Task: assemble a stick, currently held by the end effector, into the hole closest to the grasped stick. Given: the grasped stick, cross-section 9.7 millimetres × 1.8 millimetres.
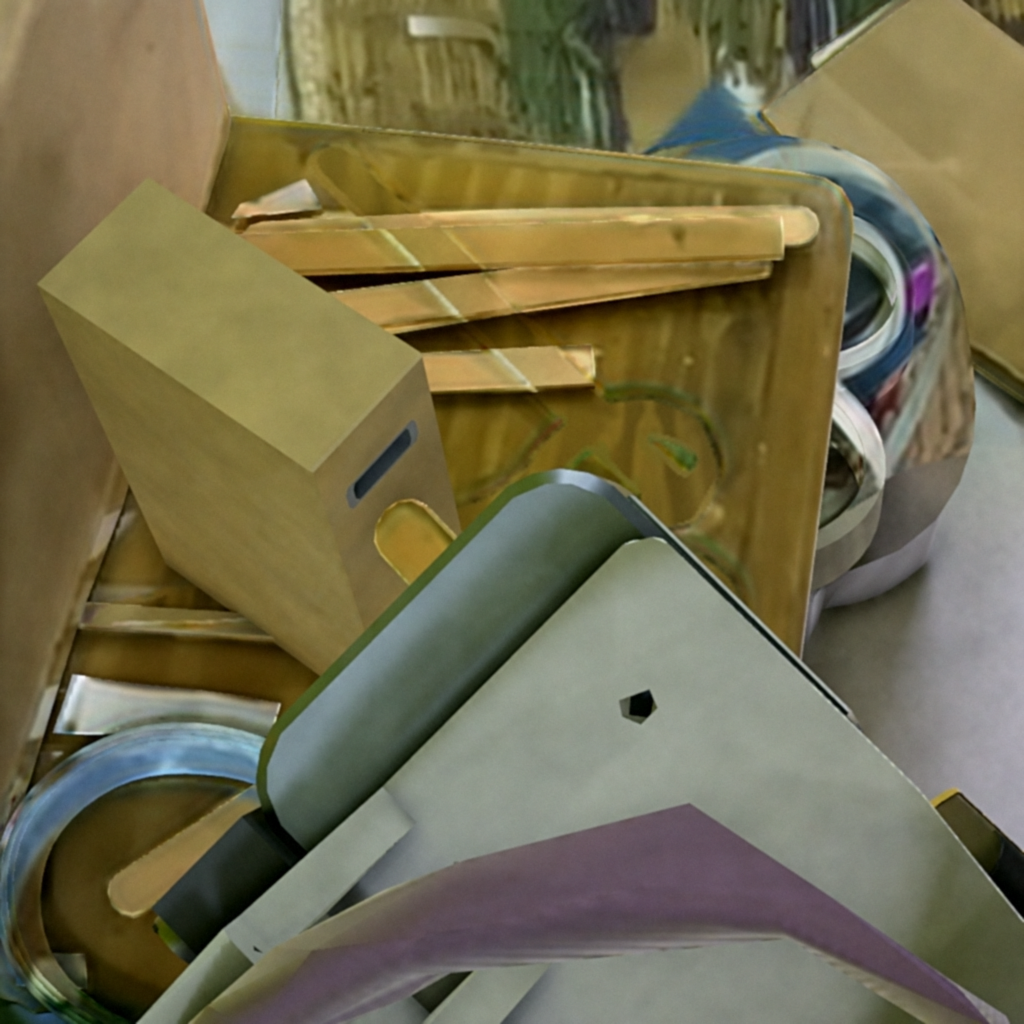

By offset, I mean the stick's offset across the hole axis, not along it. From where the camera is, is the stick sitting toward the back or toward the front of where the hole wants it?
front
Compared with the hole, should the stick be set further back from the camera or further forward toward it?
Further back
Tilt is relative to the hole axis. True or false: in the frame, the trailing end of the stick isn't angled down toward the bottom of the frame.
False
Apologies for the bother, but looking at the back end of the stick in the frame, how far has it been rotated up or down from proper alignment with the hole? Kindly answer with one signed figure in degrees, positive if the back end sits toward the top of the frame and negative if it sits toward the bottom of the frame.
-12°
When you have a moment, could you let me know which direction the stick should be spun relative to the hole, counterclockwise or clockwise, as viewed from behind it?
Clockwise
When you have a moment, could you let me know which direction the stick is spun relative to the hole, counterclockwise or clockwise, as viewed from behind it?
Counterclockwise
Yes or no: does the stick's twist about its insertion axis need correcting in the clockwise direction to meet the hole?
Yes
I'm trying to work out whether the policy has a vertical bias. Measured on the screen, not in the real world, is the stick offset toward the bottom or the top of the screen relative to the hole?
Bottom
